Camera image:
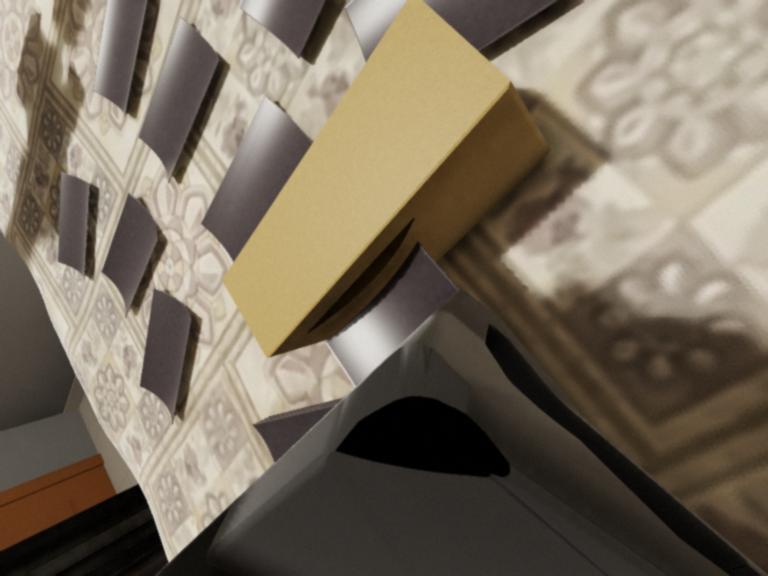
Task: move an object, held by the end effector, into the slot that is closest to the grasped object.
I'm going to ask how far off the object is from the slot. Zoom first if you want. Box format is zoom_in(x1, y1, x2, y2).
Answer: zoom_in(270, 170, 480, 380)
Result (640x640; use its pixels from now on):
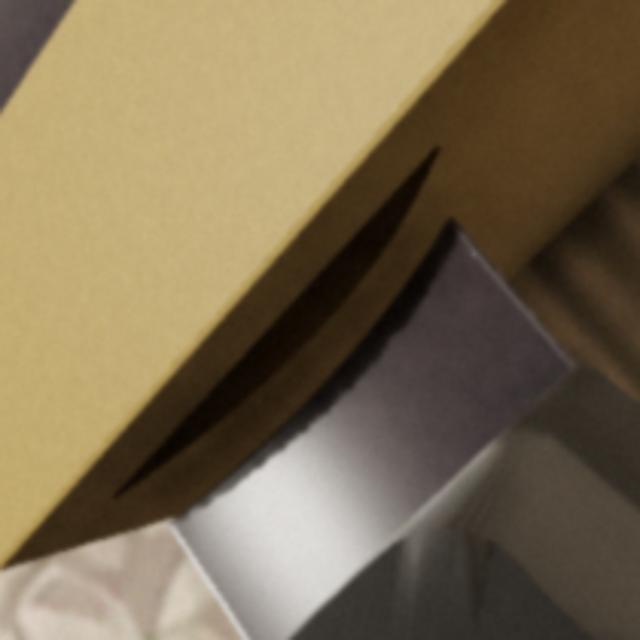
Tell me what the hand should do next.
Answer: Move the object 0.64 cm towards the camera. Then guide it straight in.
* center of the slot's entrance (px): (285, 339)
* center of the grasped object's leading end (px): (311, 383)
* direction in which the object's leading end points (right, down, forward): [-0.58, -0.75, 0.32]
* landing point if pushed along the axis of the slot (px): (293, 358)
